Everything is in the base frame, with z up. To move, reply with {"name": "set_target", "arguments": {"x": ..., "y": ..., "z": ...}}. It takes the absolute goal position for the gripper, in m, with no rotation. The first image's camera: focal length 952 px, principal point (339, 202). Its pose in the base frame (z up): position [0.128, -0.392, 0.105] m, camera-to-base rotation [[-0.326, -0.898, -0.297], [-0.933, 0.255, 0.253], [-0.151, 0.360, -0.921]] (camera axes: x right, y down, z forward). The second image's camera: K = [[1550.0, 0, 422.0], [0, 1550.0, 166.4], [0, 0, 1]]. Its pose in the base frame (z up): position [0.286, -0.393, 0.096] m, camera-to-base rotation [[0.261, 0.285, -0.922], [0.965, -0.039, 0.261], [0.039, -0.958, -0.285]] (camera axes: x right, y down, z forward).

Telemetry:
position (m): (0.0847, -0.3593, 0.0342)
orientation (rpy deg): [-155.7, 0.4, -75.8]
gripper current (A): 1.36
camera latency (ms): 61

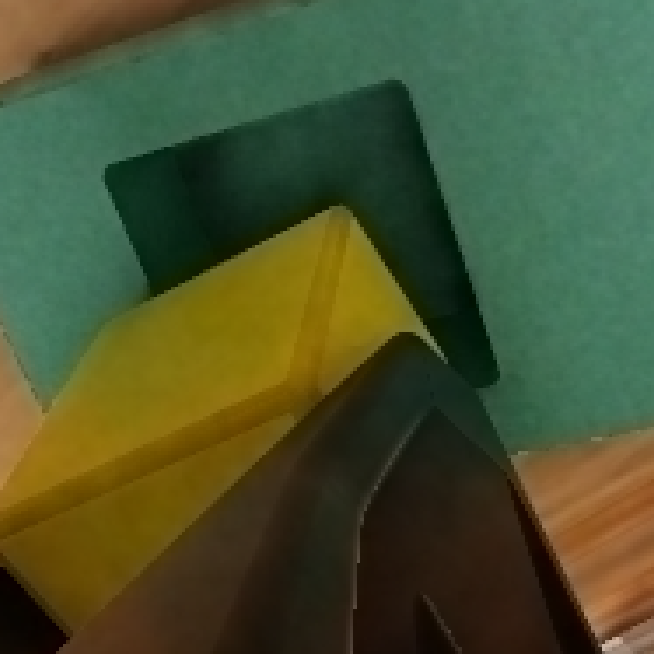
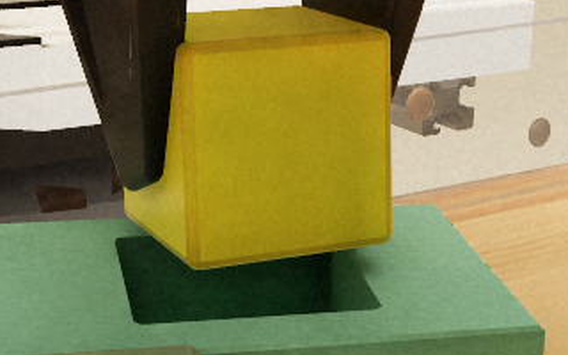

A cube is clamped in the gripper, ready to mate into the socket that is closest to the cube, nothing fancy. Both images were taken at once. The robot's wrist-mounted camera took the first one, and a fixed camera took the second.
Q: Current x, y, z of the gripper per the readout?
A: (0.0847, -0.3593, 0.0342)

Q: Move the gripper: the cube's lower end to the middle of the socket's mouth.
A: {"name": "set_target", "arguments": {"x": 0.0944, "y": -0.3627, "z": 0.0322}}

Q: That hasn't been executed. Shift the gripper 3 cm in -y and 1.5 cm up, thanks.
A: {"name": "set_target", "arguments": {"x": 0.0847, "y": -0.3893, "z": 0.0492}}

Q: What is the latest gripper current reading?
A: 1.36 A
